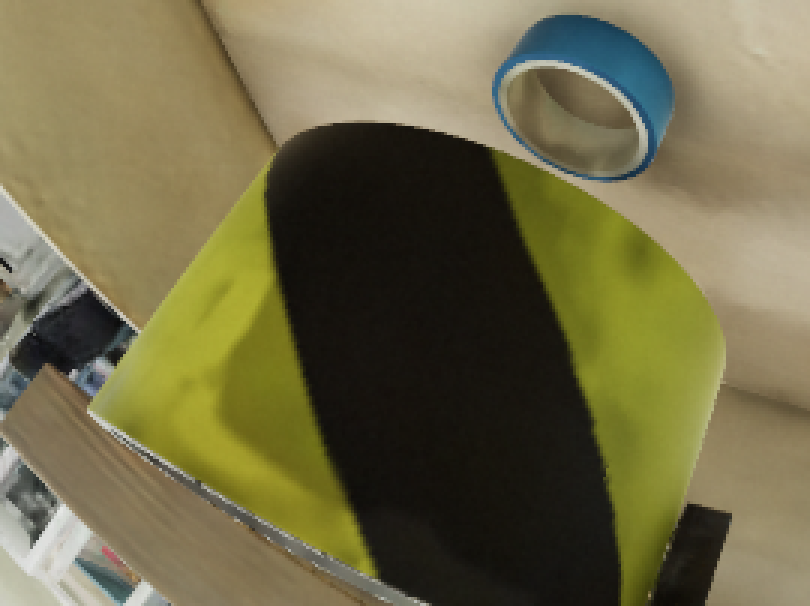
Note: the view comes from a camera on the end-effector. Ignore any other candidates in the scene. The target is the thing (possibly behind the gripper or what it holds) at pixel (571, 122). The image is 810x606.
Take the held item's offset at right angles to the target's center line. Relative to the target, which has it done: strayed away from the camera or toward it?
away
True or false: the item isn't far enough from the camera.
False
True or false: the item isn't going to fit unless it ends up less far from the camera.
True
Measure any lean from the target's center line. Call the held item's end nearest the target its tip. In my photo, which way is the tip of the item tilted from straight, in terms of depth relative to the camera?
Away from the camera
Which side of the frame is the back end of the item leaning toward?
Right
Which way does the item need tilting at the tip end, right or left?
Right
